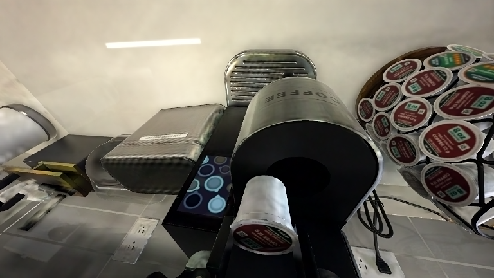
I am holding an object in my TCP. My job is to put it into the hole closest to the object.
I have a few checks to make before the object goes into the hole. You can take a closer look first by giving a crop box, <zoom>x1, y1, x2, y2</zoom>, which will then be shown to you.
<zoom>180, 68, 390, 278</zoom>
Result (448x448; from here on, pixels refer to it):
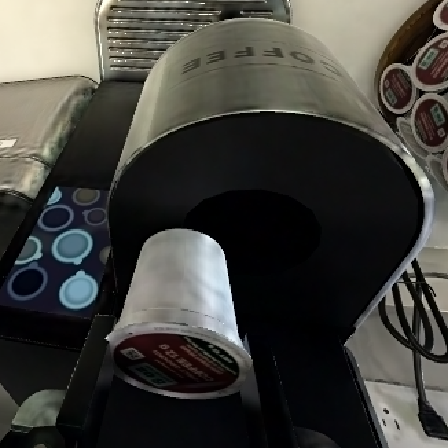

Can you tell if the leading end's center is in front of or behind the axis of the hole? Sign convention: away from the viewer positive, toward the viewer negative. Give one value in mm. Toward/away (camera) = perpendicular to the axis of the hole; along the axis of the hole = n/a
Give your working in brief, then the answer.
Leading end at (182, 254), hole at (247, 236)
Gap along the axis ≈ 4.4 mm
Pushed straight in, it lands at (182, 245)
Its miss has a component of 11.8 px away from the viewer
Scale that way ≈ 1.44 px/mm
Offset = 11.8 / 1.44 = 8.2 mm
Answer: 8.2

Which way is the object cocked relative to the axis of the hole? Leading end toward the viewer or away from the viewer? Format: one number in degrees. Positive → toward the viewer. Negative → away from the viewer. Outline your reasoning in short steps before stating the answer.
Leading end at (182, 254)
30 mm back along its center line: (177, 321)
If it were straight, that would be at (177, 323)
The difference has a component of 2.6 px toward the viewer
At about 1.32 px/mm, that's 2.6 / 1.32 = 2.0 mm
Its rear end leans asin(2.0 / 30) = 4° that way, so its leading end points away from the viewer
Answer: -4

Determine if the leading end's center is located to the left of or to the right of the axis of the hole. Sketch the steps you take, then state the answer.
Leading end at (182, 254), hole at (247, 236)
Gap along the axis ≈ 4.4 mm
Pushed straight in, it lands at (182, 245)
Its miss has a component of 65.0 px to the left
Scale that way ≈ 2.36 px/mm
Offset = 65.0 / 2.36 = 27.5 mm
Answer: Left

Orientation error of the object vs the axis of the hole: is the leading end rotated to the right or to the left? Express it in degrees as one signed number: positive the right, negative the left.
-1

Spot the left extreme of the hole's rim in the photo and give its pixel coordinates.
(180, 234)

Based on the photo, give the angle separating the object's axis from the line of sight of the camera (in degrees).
51

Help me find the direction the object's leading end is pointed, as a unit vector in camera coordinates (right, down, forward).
[0.15, -0.56, 0.81]

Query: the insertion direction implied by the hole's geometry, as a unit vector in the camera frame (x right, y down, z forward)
[0.16, -0.61, 0.77]
